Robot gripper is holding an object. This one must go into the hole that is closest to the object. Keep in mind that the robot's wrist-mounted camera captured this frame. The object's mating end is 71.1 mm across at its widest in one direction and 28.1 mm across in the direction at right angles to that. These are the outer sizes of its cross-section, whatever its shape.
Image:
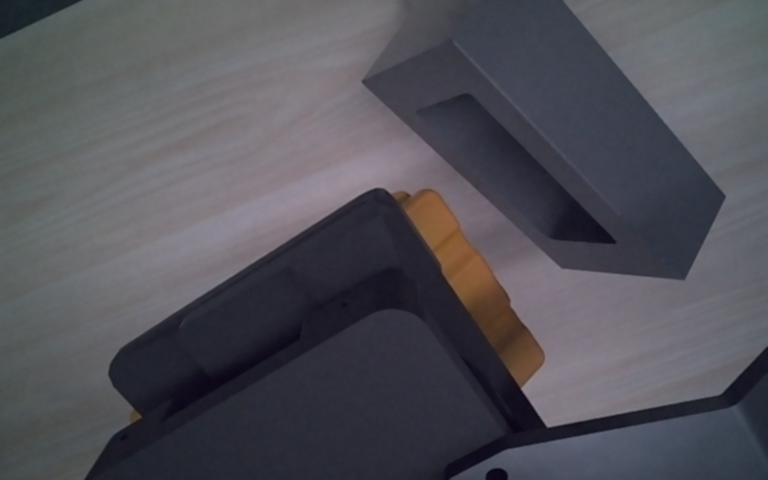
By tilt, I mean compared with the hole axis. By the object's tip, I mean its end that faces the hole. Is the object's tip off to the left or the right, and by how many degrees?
The right, 15.1°
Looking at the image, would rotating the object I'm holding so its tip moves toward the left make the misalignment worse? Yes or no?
No
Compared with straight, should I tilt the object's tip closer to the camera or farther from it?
Closer to the camera.
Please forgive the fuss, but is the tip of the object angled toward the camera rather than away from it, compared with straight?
No
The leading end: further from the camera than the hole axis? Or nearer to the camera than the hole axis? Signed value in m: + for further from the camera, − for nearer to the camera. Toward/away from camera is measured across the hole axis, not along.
0.0003
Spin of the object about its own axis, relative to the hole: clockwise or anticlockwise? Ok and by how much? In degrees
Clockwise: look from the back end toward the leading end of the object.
Anticlockwise, 1.3 deg
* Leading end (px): (473, 271)
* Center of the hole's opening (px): (515, 177)
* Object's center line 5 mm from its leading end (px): (462, 281)
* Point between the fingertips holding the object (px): (398, 330)
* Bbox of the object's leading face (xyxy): [397, 185, 551, 357]
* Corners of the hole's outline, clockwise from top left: (412, 110), (469, 92), (619, 244), (550, 241)
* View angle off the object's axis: 69.1 deg
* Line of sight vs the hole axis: 64.7 deg
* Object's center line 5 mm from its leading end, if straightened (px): (465, 284)
